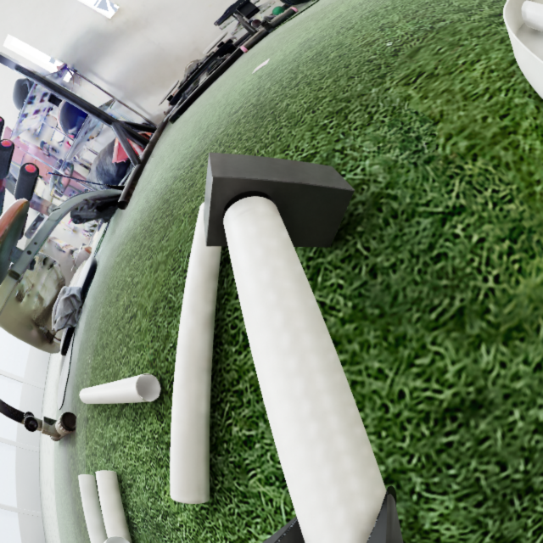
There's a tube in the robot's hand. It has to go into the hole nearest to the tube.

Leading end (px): [251, 218]
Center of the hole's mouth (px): [250, 215]
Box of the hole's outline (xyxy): [222, 190, 277, 236]
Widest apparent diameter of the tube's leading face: 56 px
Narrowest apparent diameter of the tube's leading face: 41 px
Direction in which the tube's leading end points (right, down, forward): [-0.25, -0.77, 0.59]
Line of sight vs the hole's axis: 36 degrees
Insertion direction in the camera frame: [-0.24, -0.71, 0.66]
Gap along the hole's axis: 0.0041 m
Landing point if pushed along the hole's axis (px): [249, 214]
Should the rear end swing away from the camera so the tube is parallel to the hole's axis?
No
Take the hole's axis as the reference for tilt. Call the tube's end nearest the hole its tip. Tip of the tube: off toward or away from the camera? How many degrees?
Toward, 5°
